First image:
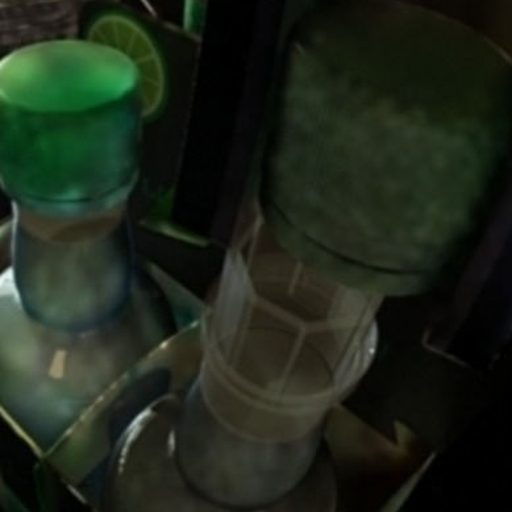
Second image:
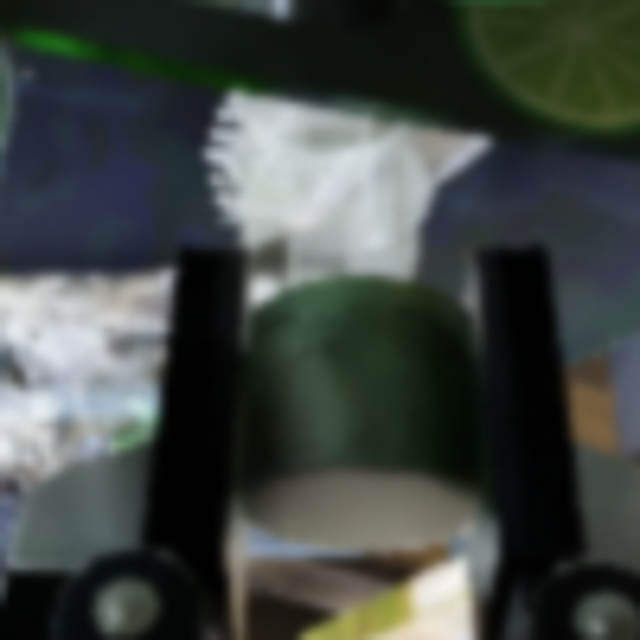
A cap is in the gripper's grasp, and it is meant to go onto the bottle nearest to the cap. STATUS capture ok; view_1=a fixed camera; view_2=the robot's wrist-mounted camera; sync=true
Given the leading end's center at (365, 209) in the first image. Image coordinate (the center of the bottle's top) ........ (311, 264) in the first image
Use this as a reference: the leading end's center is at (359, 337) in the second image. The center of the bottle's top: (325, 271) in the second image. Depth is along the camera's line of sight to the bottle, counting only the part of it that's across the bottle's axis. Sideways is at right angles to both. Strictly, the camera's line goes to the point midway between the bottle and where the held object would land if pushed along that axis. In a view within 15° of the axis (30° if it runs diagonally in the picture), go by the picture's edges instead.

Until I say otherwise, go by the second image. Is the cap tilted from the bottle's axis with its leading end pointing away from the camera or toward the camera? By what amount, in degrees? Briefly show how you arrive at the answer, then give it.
If it were straight, the cap would be seen about 60° from end-on
It's seen about 60° from end-on
Its back end leans 60 - 60 = 0°
Answer: 0 degrees
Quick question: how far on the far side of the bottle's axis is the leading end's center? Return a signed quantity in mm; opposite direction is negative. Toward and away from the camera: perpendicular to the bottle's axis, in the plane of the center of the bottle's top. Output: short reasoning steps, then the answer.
The second image: leading end at (359, 337), bottle at (325, 271)
The first image: leading end at (365, 209), bottle at (311, 264)
Let g be the gap along the axis, d the offset away from the second image's camera, and s the offset to the right in the second image
s ≈ 3.8 mm
In the second image it looks 6.9 mm out along the axis: 0.84 g + 0.55 d - 0.01 s = 6.9
In the first image it looks 7.7 mm out along the axis: 0.72 g - 0.69 d - 0.08 s = 7.7
Solving: g = 9.4 mm, d = -1.8 mm
Answer: -1.8
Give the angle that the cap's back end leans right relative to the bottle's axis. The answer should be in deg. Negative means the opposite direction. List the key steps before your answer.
Leading end at (359, 337)
20 mm back along its center line: (358, 513)
If it were straight, that would be at (358, 513)
The difference has a component of 0.4 px right
At about 10.18 px/mm, that's 0.4 / 10.18 = 0.0 mm
Its back end leans asin(0.0 / 20) = 0° that way
Answer: 0
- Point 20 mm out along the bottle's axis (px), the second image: (321, 433)
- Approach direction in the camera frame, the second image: [0.05, -0.88, 0.46]
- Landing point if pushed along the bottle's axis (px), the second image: (360, 263)
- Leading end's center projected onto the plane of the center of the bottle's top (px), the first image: (344, 268)
